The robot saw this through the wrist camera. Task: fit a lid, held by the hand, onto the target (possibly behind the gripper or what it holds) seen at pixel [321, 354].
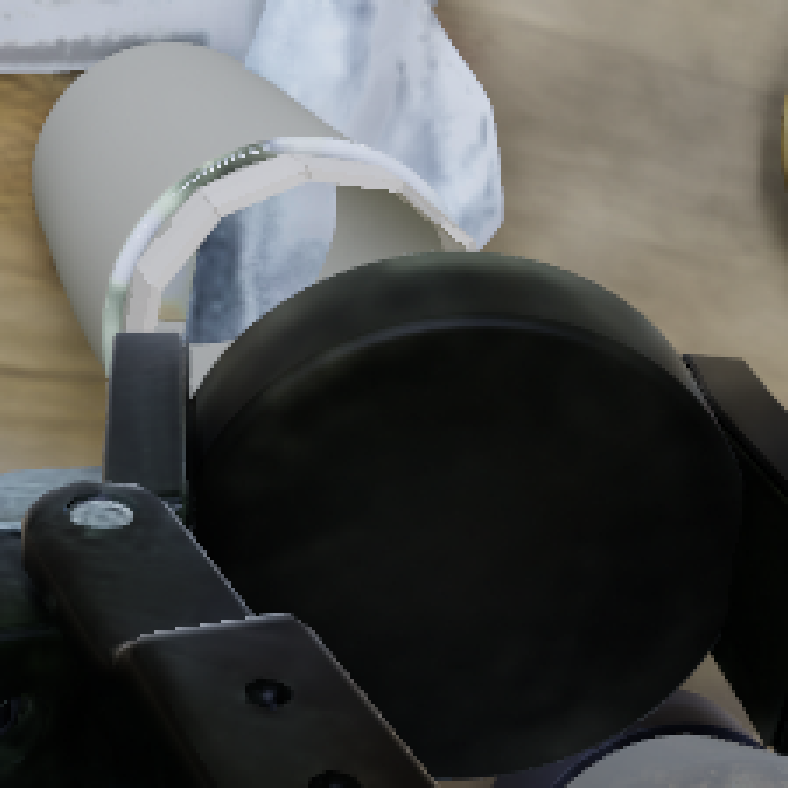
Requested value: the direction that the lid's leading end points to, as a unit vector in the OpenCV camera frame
[0.02, -0.44, 0.90]
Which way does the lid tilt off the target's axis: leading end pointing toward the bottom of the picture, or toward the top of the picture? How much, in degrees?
11 degrees up
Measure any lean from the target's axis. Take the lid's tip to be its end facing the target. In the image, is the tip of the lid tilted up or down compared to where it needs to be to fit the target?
up
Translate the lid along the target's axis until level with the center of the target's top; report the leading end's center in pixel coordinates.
[317, 356]
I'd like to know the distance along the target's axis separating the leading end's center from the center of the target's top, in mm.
39
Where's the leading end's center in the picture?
[436, 485]
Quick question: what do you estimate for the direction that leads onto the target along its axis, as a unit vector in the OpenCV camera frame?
[-0.17, -0.25, 0.95]
